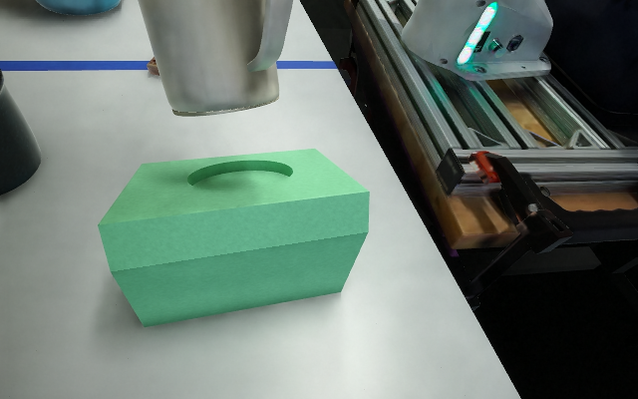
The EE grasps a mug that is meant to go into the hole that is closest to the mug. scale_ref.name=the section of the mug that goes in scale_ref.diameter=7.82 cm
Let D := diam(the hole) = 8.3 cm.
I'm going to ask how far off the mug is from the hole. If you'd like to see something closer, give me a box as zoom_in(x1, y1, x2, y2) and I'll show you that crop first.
zoom_in(60, 0, 370, 310)
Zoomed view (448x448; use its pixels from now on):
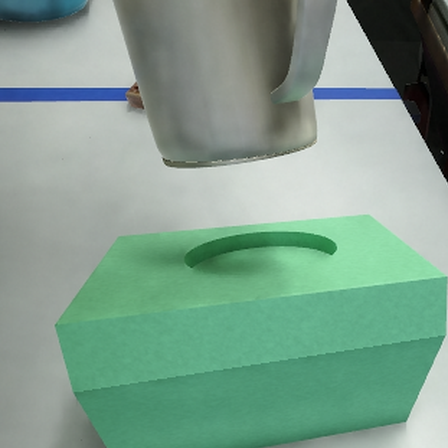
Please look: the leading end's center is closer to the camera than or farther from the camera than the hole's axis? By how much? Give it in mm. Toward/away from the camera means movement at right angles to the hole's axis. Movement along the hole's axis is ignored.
Can't tell exactly from this view: probably between 13 mm closer and 1 mm closer. A closer look or another angle would help.
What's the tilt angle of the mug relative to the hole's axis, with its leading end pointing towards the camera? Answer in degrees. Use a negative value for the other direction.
-2
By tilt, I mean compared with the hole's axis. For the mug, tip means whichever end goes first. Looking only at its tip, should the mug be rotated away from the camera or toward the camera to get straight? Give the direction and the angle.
Toward the camera, 2°
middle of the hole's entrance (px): [262, 250]
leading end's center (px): [242, 151]
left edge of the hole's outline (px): [183, 257]
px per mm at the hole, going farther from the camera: 0.5
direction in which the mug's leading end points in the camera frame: [0.11, 0.90, 0.42]
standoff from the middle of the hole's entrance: 55 mm
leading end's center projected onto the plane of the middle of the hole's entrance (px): [254, 254]
